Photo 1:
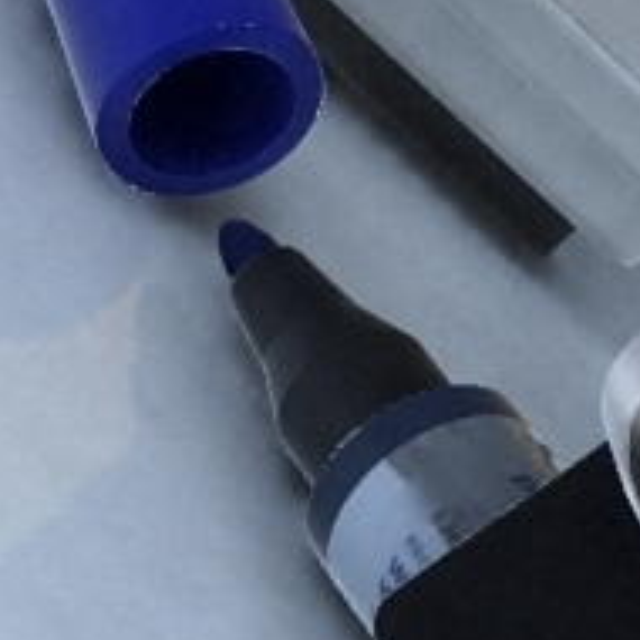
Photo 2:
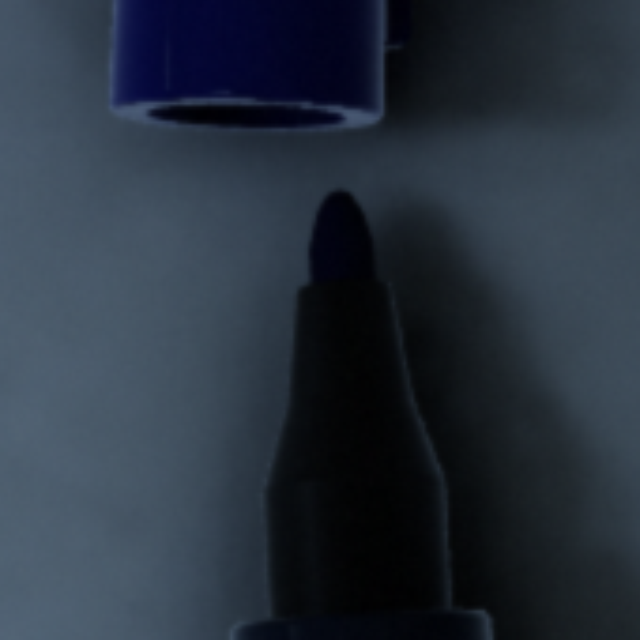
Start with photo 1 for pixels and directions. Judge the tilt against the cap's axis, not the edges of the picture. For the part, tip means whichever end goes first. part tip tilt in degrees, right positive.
-11

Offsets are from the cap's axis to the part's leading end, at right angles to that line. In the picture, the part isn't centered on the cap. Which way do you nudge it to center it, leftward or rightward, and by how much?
Rightward, 2 mm

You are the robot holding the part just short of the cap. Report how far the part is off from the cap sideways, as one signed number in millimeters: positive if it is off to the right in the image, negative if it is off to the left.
-2 mm

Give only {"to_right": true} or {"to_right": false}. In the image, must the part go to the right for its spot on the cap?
{"to_right": true}

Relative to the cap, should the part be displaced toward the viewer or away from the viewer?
Toward the viewer
